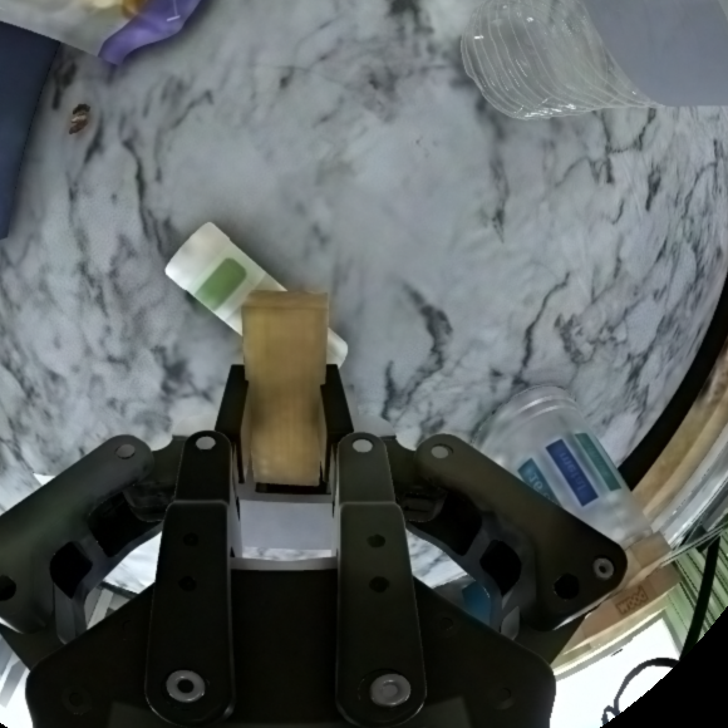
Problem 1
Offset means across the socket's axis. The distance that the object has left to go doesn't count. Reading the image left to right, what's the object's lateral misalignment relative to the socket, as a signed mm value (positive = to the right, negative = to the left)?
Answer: -3.1 mm
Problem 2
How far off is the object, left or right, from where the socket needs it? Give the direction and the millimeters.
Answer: 3.1 mm left
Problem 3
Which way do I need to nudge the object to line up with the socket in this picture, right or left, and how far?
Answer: Right, 3.1 mm
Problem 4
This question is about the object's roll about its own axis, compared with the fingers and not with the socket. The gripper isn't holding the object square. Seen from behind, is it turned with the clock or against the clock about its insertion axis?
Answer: It's turned with the clock.
